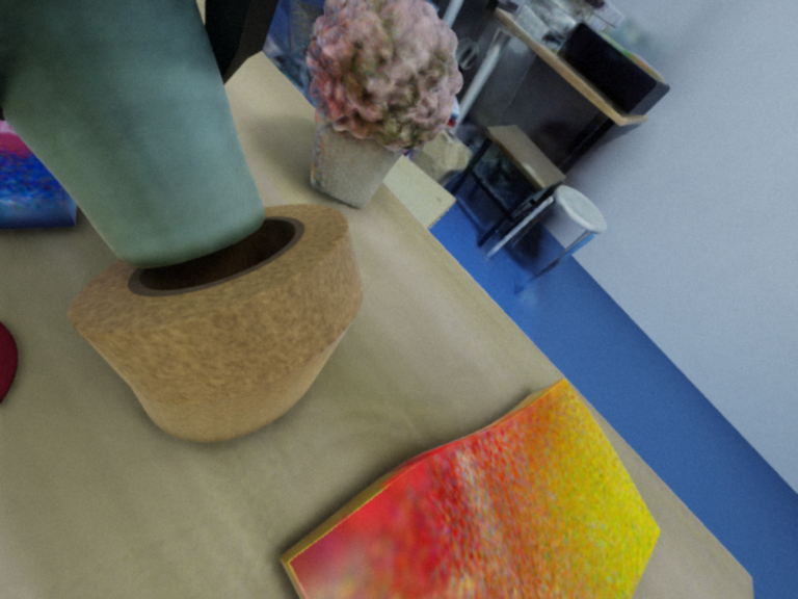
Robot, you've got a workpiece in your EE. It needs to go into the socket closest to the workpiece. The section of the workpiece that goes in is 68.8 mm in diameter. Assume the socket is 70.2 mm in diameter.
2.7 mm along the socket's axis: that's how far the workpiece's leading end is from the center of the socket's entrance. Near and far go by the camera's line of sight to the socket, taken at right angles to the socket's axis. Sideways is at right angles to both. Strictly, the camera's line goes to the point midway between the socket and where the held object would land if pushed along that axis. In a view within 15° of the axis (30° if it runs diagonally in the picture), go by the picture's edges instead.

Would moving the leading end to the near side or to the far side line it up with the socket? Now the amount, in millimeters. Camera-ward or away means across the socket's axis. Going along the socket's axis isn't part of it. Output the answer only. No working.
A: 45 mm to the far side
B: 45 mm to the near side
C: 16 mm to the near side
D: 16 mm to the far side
C
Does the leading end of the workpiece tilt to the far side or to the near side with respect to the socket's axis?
near side
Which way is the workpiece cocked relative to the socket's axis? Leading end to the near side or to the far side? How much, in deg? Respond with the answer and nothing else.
3° to the near side
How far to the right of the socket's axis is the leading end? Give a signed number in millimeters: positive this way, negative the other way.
-6
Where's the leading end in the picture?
(202,239)
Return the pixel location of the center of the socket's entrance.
(222,248)
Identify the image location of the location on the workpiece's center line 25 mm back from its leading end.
(175,189)
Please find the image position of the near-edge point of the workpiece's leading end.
(209,255)
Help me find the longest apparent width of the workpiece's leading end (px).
142
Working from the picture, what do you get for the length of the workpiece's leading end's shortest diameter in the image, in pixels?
30
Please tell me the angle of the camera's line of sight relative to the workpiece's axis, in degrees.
77
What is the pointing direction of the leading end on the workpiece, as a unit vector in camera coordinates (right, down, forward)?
[0.18, 0.83, 0.52]
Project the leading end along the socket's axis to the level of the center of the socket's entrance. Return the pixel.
(205,244)
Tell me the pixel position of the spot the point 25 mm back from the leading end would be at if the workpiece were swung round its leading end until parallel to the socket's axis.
(175,189)
